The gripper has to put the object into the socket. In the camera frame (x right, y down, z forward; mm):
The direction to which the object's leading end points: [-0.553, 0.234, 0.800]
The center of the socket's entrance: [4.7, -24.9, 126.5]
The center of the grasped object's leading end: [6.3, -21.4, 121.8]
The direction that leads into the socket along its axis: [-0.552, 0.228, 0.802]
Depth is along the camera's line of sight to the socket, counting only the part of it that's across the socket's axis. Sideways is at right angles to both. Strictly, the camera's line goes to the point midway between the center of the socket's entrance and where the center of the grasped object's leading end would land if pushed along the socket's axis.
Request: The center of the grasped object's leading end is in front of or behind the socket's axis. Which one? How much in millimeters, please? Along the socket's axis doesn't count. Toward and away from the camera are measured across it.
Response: 3 mm in front
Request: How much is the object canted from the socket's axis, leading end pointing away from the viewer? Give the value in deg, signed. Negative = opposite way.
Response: 0
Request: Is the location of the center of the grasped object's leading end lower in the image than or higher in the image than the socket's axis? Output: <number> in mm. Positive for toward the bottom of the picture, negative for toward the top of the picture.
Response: 3
